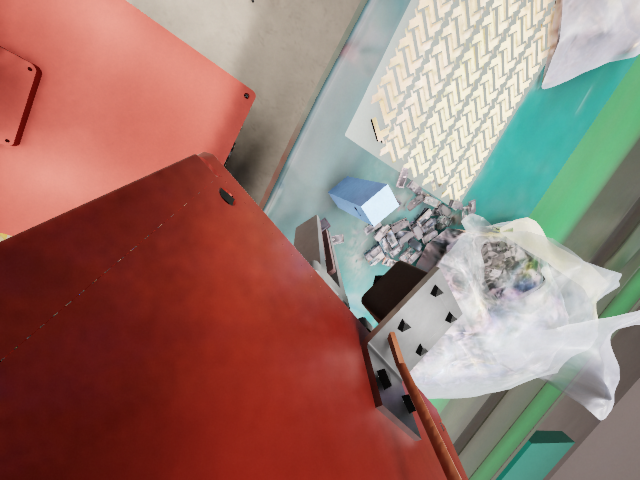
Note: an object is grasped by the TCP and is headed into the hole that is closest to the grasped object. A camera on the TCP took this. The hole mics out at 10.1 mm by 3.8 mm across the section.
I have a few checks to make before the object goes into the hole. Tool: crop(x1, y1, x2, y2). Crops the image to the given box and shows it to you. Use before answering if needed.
crop(320, 160, 420, 260)
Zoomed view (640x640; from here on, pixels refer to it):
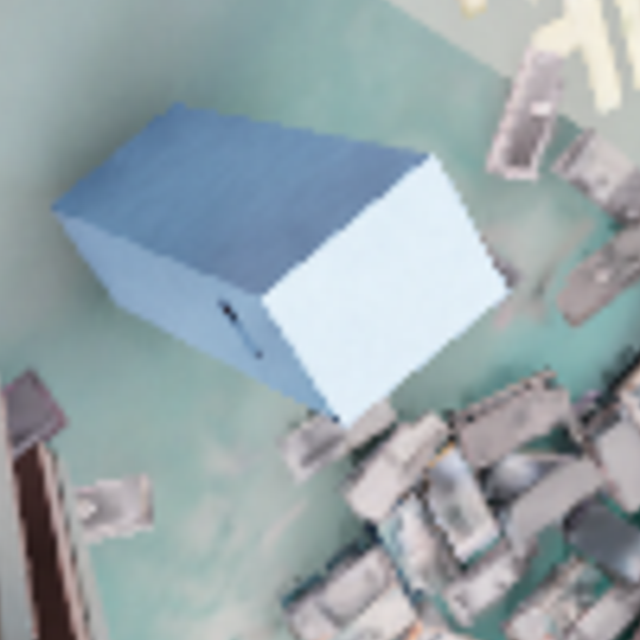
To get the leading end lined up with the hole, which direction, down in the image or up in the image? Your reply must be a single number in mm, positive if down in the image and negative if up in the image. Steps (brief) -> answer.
Leading end at [51, 395], hole at [239, 328]
Gap along the axis ≈ 23.9 mm
Pushed straight in, it lands at [198, 273]
Its miss has a component of 68.0 px up in the image
Scale that way ≈ 7.96 px/mm
Offset = 68.0 / 7.96 = 8.5 mm
=> +8.5
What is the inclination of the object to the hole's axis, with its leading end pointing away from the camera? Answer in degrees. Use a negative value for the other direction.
-1
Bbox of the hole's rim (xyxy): [212, 294, 265, 361]
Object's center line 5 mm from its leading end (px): [20, 420]
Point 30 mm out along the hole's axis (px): [56, 479]
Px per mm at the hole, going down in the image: 7.9
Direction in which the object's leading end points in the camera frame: [0.78, -0.62, 0.00]
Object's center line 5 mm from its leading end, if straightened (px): [20, 420]
